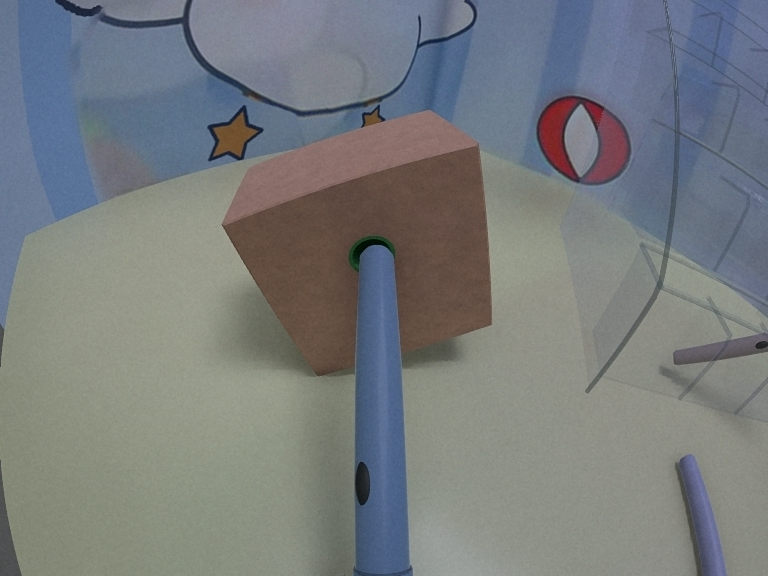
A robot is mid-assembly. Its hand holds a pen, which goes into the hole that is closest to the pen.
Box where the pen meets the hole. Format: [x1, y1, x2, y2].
[270, 150, 490, 370]
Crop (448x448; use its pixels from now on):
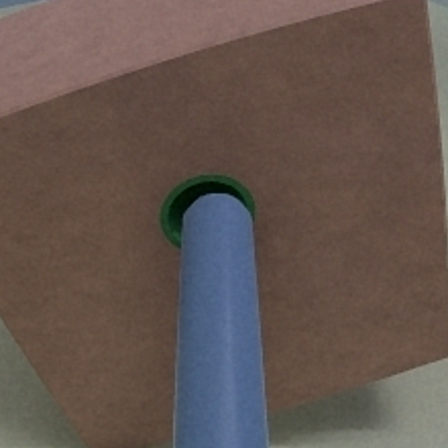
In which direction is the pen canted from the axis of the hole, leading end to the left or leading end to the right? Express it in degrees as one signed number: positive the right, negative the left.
11.2
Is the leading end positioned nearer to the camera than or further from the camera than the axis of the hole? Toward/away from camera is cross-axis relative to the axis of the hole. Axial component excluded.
nearer
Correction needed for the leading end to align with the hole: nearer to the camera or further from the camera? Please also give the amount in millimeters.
further, 8.0 mm
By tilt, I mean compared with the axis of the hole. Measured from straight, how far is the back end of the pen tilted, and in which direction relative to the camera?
17.6°, away from the camera
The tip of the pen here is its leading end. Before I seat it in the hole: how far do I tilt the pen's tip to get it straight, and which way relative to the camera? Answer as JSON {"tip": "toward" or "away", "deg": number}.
{"tip": "away", "deg": 17.6}
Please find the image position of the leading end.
(217, 209)
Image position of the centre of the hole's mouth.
(207, 215)
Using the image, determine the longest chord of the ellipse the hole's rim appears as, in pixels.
81 px
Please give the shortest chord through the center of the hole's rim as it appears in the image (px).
66 px
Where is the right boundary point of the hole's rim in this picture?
(247, 205)
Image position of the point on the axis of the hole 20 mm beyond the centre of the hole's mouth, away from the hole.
(227, 294)
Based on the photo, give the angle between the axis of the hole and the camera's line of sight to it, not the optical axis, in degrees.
35.2 degrees
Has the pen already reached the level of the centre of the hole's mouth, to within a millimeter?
no
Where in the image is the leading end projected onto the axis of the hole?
(217, 253)
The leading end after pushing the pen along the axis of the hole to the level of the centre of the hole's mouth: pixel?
(207, 173)
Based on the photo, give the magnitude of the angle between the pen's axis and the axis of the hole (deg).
20.7 degrees
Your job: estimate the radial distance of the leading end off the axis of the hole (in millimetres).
8.2 mm
